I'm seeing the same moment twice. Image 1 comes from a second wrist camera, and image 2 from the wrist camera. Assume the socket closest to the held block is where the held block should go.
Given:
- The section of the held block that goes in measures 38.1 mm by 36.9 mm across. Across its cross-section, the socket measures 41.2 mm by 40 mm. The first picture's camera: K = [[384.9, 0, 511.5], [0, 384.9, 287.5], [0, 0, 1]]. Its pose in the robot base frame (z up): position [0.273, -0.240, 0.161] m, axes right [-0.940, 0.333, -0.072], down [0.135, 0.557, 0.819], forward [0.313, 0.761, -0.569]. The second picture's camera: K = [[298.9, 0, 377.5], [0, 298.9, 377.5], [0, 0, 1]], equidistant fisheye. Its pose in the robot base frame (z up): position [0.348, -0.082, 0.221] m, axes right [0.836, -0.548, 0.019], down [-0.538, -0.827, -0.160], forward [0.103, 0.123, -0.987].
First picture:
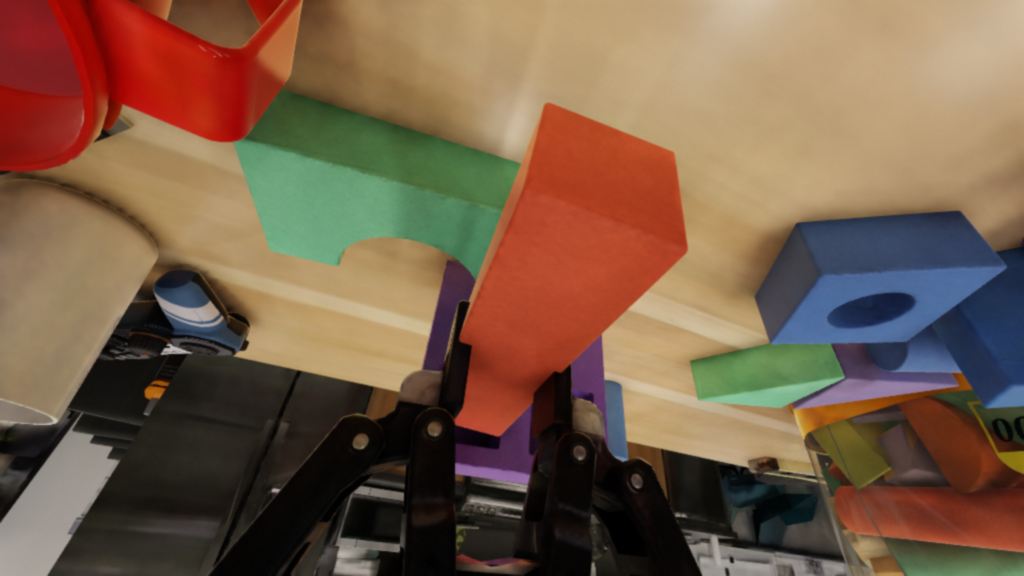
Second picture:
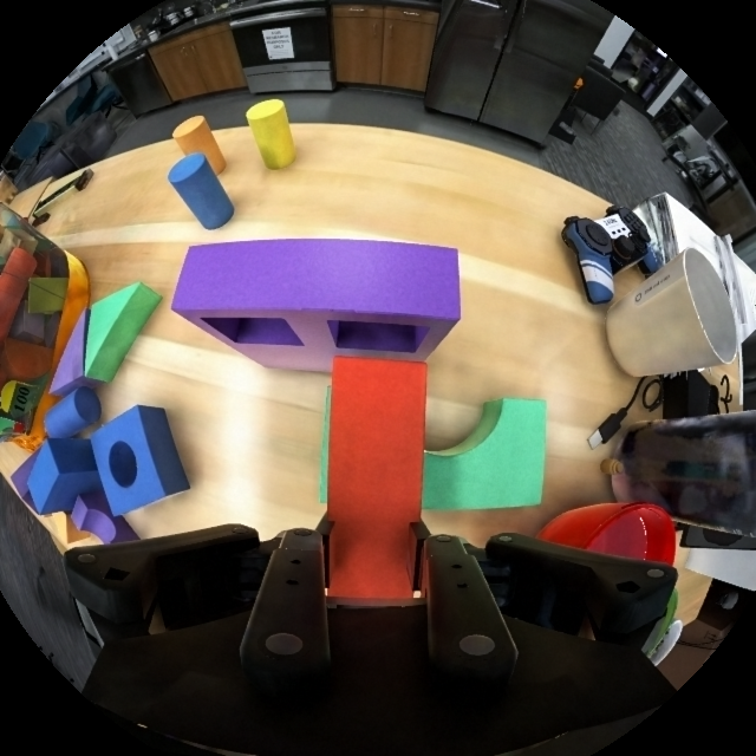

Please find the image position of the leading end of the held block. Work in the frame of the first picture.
(474, 392)
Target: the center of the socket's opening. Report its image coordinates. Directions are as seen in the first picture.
(468, 404)
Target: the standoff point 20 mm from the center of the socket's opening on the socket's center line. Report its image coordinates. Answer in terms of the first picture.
(476, 393)
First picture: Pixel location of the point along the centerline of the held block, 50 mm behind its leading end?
(498, 353)
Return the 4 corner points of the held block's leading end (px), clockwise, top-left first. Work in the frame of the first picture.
(450, 351), (512, 369), (499, 438), (429, 418)
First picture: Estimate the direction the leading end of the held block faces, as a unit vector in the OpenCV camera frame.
[-0.29, 0.55, 0.79]
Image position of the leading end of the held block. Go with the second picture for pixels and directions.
(375, 366)
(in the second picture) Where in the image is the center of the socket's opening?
(376, 338)
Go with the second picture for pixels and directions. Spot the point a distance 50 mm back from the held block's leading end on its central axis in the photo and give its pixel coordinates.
(369, 480)
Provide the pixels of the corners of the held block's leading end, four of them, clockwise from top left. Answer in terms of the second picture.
(332, 354), (428, 361), (406, 375), (333, 370)
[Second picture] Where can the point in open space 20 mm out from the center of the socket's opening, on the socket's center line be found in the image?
(374, 383)
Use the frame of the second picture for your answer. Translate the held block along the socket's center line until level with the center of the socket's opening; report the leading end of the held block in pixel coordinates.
(376, 340)
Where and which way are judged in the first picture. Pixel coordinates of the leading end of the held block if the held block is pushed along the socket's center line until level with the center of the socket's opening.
(469, 399)
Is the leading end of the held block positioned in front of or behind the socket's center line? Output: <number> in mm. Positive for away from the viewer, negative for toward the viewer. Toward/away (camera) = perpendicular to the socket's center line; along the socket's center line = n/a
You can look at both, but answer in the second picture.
+3
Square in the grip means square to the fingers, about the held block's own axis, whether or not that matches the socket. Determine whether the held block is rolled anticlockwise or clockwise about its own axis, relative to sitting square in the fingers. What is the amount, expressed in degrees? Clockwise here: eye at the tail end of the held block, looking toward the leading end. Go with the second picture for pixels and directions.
Clockwise, 6°
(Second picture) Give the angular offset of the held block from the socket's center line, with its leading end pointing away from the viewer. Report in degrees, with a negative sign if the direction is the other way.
-1
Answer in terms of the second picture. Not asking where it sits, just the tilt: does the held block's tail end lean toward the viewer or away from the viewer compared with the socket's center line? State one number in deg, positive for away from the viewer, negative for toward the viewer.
+1
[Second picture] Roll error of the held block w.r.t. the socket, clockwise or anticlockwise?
Clockwise
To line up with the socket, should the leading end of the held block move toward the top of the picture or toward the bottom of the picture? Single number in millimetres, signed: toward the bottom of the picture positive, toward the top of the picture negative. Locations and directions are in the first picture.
+3
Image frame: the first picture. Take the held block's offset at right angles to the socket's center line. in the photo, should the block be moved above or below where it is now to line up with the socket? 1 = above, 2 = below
2
